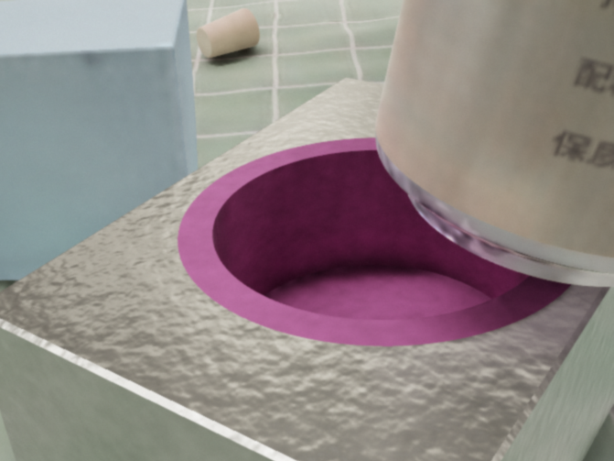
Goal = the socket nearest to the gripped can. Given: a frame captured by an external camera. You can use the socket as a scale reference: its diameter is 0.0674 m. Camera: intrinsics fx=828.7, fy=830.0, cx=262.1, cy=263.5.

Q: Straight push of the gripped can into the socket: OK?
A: No. Swing the gripped can's top 11° left, pivoting on its bottom. Shift the gripped can 30.1 mm left and 7.2 mm farther from the camera. Then slide it straight in.
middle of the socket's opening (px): (376, 220)
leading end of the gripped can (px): (536, 209)
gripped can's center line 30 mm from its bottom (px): (594, 52)
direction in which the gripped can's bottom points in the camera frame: [-0.13, 0.82, 0.55]
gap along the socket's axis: 8.4 mm
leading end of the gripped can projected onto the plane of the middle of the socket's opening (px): (531, 248)
